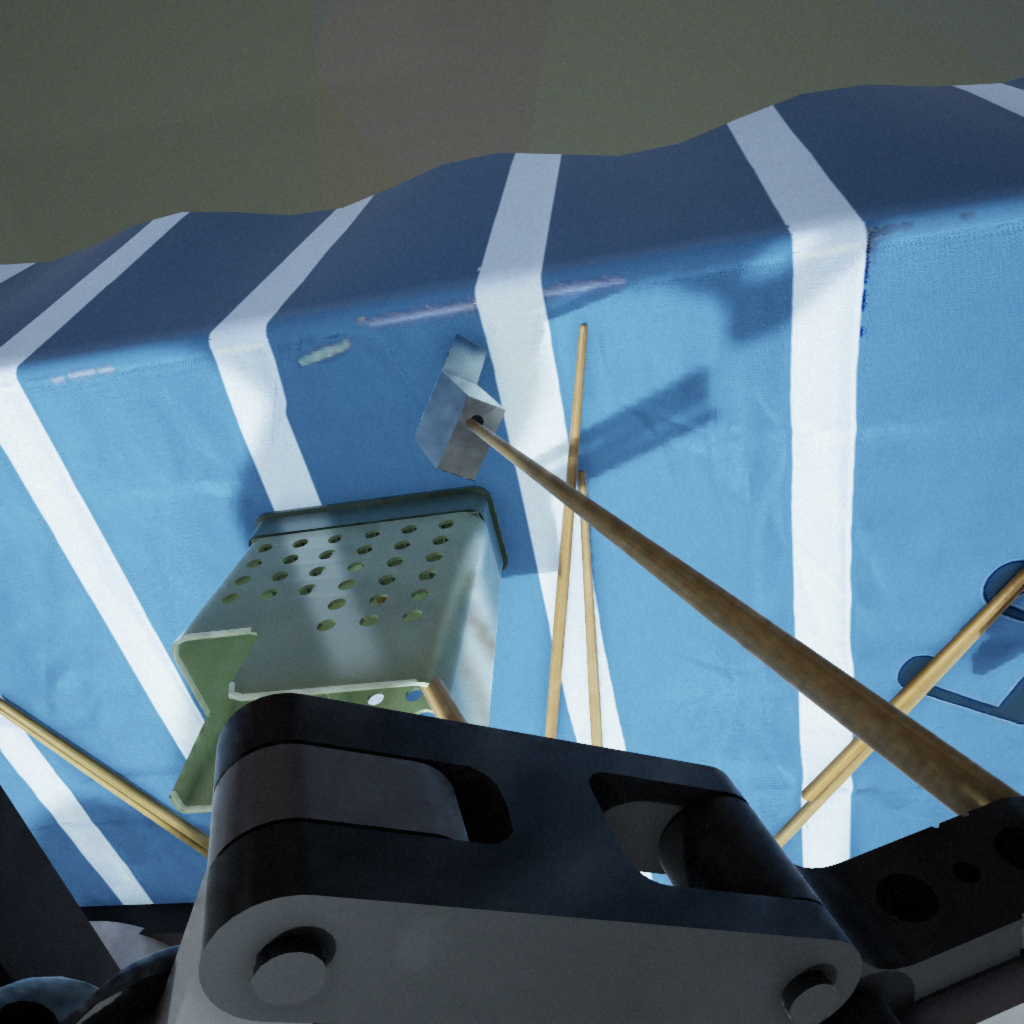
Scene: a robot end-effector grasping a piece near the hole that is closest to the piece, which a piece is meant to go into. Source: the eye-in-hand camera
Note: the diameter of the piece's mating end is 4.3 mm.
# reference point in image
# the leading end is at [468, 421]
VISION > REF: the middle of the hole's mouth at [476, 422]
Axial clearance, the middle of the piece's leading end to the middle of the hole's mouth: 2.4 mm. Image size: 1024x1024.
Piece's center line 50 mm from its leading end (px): [518, 458]
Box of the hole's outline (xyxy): [469, 415, 483, 429]
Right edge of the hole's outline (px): [483, 421]
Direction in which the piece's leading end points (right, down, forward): [-0.38, -0.34, 0.86]
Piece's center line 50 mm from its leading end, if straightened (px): [513, 467]
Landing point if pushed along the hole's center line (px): [466, 419]
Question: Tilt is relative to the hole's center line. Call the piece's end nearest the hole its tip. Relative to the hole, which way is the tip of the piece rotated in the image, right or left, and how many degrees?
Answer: Left, 2 degrees
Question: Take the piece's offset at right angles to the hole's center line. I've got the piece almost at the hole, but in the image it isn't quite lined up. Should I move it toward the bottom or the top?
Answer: bottom
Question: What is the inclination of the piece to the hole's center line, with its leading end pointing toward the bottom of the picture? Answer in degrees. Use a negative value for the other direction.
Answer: +3
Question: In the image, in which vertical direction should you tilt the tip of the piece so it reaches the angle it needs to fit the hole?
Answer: Up
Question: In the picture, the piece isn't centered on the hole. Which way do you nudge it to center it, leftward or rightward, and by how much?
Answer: Rightward, 4.0 mm
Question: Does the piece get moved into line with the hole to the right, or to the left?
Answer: right
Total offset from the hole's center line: 0.42 cm
